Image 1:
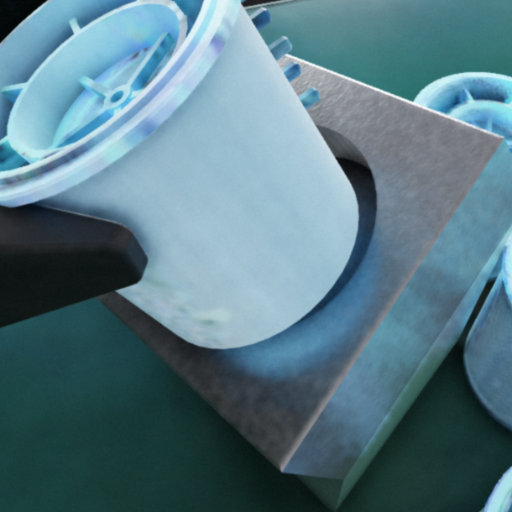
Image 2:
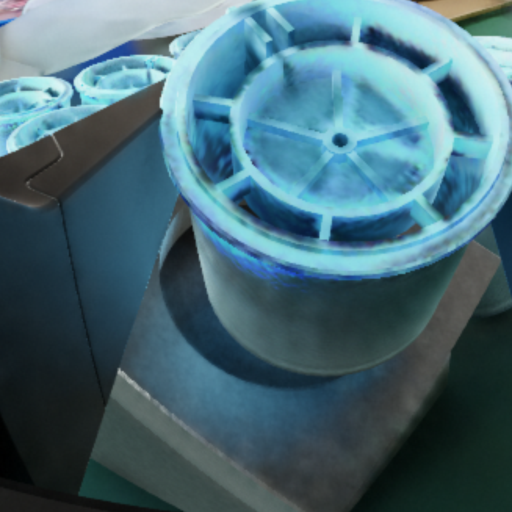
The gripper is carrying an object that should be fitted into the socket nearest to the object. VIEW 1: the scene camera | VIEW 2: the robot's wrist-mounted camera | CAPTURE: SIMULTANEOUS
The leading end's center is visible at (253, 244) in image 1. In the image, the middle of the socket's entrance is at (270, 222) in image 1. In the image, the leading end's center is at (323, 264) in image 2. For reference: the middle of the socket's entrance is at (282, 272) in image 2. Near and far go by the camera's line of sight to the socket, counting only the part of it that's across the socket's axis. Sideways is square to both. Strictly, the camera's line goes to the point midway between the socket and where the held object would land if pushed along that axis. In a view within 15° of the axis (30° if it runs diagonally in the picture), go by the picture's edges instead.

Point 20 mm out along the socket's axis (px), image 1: (221, 183)
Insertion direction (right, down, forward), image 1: [0.42, 0.35, 0.84]
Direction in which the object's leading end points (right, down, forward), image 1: [0.39, 0.52, 0.76]
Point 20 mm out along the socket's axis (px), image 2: (301, 230)
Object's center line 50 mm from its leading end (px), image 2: (342, 120)
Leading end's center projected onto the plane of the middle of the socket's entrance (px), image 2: (317, 276)
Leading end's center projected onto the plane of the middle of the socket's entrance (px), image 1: (266, 254)

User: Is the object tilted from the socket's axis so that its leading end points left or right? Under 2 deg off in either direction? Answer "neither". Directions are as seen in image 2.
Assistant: Right

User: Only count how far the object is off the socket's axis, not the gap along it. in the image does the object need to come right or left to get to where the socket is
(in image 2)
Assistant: left
